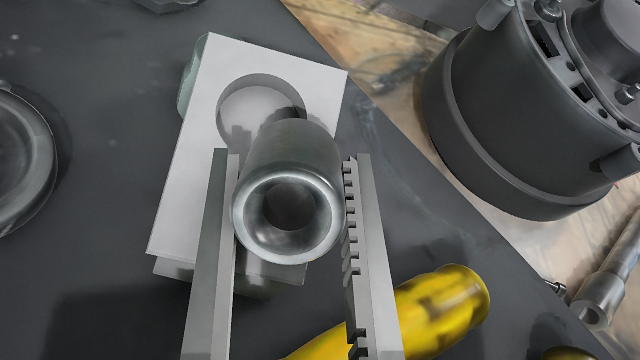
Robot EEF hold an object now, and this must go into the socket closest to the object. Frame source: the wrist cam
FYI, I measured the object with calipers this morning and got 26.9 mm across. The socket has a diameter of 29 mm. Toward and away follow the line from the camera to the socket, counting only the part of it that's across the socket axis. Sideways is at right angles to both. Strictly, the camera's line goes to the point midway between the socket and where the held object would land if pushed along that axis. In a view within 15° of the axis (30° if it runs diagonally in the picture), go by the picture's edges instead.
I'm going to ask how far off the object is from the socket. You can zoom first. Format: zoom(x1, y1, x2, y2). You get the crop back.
zoom(120, 0, 470, 350)
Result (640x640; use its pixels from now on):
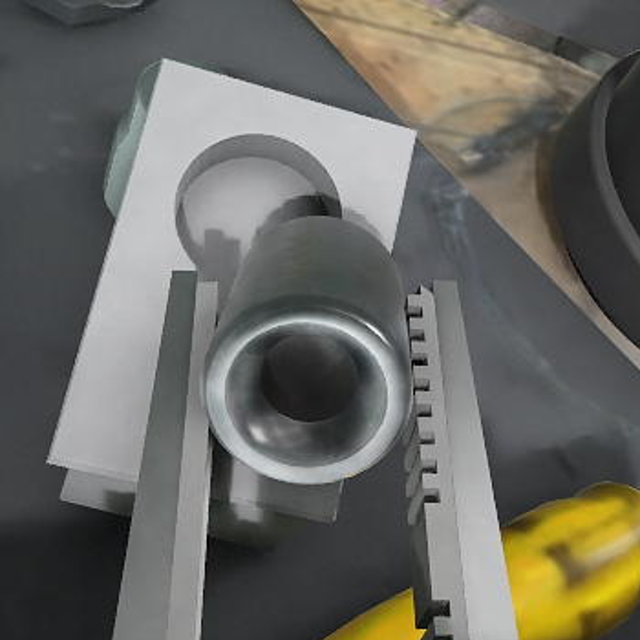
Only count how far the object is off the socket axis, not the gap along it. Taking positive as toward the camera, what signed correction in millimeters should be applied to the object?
-12 mm
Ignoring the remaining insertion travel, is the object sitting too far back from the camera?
No.
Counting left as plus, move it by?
15 mm
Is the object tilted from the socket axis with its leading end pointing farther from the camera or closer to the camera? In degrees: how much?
farther, 35°
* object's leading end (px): (319, 296)
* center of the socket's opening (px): (259, 213)
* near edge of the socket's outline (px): (225, 287)
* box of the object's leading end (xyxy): [236, 215, 402, 371]
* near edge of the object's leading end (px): (284, 364)
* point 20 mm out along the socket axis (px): (270, 172)
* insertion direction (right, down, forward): [-0.20, 0.18, 0.96]
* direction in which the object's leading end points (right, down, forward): [0.00, -0.40, 0.92]
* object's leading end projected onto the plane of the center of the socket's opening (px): (311, 308)
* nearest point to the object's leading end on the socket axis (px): (264, 194)
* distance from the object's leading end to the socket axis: 19 mm
